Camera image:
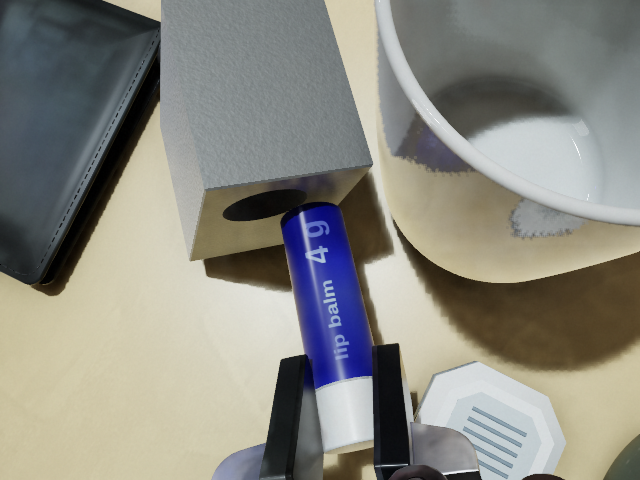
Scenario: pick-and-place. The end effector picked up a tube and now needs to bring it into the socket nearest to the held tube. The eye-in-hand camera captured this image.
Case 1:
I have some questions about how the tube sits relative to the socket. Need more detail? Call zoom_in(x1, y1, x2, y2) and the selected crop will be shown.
zoom_in(180, 160, 480, 460)
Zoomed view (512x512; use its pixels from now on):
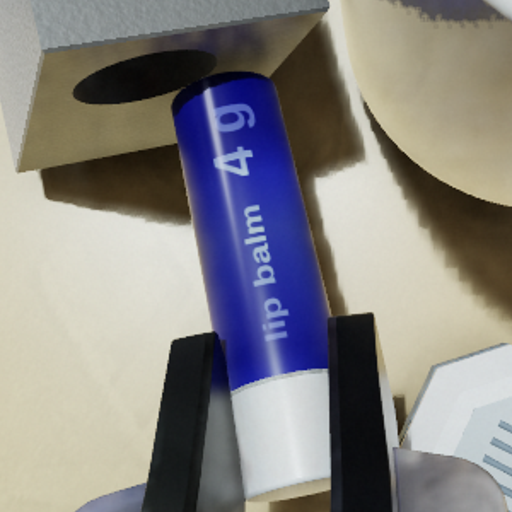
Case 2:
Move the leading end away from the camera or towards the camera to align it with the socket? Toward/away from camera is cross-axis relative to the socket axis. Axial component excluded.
Towards
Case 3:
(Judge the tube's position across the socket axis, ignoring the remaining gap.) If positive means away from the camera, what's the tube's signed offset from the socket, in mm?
+10.0 mm
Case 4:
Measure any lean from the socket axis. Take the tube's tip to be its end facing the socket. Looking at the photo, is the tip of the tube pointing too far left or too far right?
It's pointing too far right.
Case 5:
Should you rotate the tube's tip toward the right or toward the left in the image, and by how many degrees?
Toward the left, 3.1°
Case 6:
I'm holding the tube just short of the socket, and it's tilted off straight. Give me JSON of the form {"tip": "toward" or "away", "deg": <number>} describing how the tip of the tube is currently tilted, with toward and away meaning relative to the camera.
{"tip": "away", "deg": 14.2}
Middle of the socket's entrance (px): (145, 78)
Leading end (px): (223, 97)
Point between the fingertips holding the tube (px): (283, 373)
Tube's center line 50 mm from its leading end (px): (282, 374)
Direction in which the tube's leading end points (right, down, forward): [-0.19, -0.87, 0.45]
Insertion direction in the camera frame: [-0.25, -0.94, 0.21]
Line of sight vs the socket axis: 73.1°
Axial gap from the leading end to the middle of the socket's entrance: 3.9 mm
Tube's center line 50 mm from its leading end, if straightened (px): (298, 377)
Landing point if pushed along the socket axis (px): (218, 77)
